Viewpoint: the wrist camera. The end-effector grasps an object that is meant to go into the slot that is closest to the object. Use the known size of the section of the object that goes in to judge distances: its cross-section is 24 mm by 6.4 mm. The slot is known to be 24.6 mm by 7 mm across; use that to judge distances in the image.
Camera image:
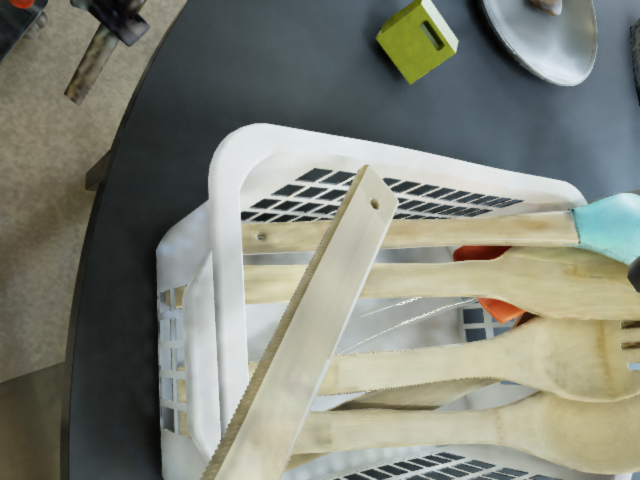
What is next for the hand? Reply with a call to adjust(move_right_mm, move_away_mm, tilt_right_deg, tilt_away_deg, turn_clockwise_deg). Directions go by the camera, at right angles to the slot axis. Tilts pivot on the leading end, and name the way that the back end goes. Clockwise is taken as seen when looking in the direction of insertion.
adjust(0.6, -2.7, 5, -1, 1)

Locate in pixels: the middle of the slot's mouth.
[432, 35]

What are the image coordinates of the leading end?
[380, 184]

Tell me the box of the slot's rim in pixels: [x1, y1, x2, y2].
[418, 18, 445, 51]

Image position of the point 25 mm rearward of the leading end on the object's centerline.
[365, 213]

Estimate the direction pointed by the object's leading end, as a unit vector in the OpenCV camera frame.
[0.33, -0.55, 0.77]

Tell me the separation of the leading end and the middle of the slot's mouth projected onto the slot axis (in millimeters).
221.3

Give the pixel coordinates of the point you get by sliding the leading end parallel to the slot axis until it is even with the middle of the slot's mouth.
[430, 38]
